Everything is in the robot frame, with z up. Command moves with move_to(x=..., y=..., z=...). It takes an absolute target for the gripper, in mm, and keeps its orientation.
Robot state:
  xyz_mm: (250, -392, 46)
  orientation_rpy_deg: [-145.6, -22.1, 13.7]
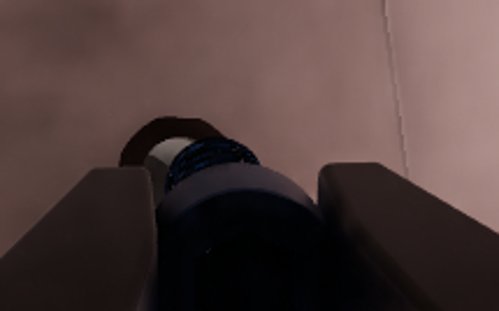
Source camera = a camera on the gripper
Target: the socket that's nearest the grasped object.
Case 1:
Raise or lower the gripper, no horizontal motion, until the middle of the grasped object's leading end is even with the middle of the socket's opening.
move_to(x=250, y=-392, z=30)
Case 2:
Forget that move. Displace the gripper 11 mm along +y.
move_to(x=250, y=-381, z=46)
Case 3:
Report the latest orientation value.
[-145.6, -22.1, 13.7]
